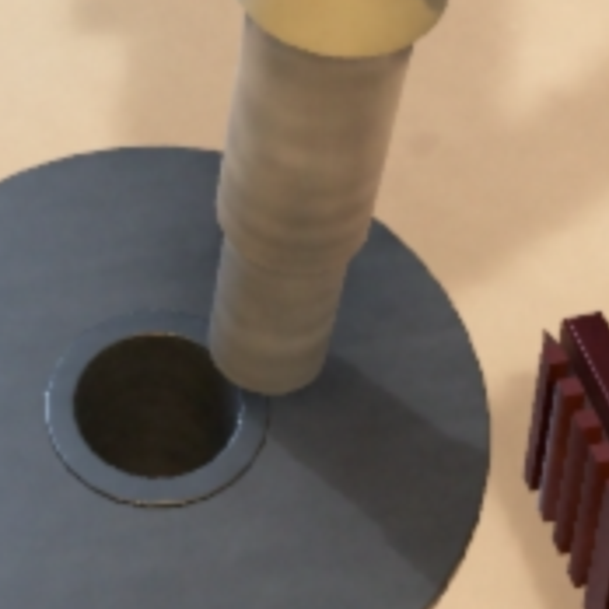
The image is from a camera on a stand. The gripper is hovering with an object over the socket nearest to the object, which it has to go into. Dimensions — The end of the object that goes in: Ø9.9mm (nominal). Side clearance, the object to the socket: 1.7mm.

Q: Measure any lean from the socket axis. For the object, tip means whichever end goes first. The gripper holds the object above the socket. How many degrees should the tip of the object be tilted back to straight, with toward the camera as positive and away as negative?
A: -3°
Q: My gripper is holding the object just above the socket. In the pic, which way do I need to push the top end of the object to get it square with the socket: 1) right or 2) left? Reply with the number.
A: 2
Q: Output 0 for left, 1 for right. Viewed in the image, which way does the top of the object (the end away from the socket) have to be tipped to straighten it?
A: 0
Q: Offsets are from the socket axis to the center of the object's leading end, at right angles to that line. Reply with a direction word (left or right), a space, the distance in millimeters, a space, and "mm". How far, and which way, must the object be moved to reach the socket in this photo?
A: left 8.9 mm
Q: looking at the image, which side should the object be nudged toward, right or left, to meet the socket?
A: left
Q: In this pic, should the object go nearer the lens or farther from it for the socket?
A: Nearer
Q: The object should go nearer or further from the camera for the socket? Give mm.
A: Nearer, 4.9 mm.
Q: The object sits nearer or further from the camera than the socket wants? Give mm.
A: Further, 4.9 mm.
